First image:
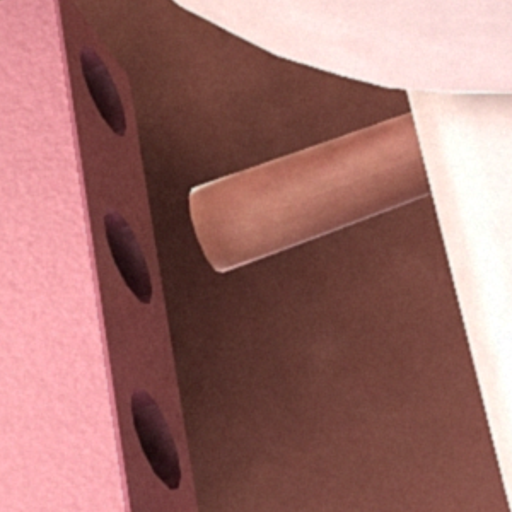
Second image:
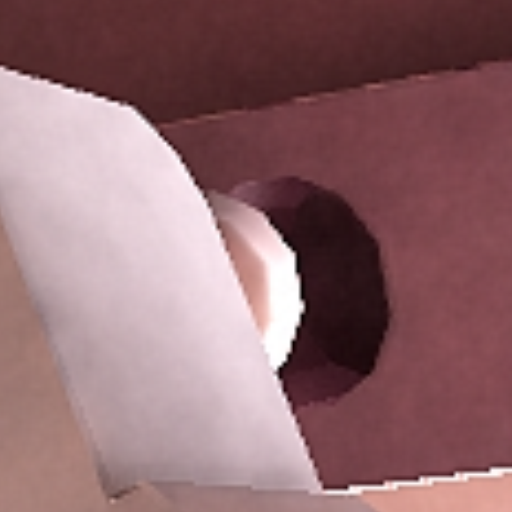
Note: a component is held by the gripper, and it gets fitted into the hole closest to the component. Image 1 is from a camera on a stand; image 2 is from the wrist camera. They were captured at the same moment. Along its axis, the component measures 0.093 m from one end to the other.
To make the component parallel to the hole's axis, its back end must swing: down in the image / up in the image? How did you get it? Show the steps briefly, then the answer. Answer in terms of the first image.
Leading end at (207, 230)
20 mm back along its center line: (348, 183)
If it were straight, that would be at (346, 175)
The difference has a component of 7.8 px down in the image
At about 7.69 px/mm, that's 7.8 / 7.69 = 1.0 mm
Its back end leans asin(1.0 / 20) = 3° that way, so its leading end points up in the image
Final answer: up
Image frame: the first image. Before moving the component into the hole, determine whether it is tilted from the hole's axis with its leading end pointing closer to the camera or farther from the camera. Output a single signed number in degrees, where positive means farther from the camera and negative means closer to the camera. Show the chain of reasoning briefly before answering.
If it were straight, the component would be seen about 76° from end-on
It's seen about 74° from end-on
Its back end leans 76 - 74 = 2° closer to the camera, so its leading end points farther from the camera
Final answer: 2
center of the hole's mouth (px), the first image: (128, 255)
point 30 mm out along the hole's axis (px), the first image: (334, 174)
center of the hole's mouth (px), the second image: (286, 294)
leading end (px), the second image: (206, 297)
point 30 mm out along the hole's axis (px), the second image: (45, 350)
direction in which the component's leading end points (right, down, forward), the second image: [0.34, -0.04, 0.94]
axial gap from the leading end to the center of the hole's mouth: 11.3 mm
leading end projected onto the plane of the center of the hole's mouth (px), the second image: (287, 279)
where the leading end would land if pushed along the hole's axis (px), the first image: (131, 260)
